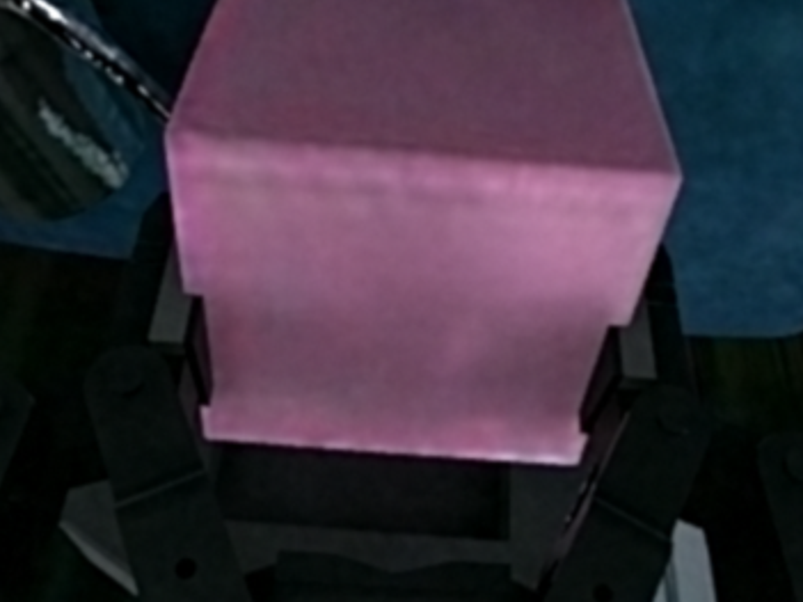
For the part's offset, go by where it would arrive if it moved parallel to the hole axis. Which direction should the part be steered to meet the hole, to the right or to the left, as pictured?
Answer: It should be steered to the left.
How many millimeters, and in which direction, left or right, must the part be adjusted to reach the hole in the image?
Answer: 5.5 mm, left
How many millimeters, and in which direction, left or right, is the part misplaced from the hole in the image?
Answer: 5.5 mm, right
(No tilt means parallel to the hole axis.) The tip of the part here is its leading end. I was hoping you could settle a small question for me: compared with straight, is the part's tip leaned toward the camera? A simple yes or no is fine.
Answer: Yes
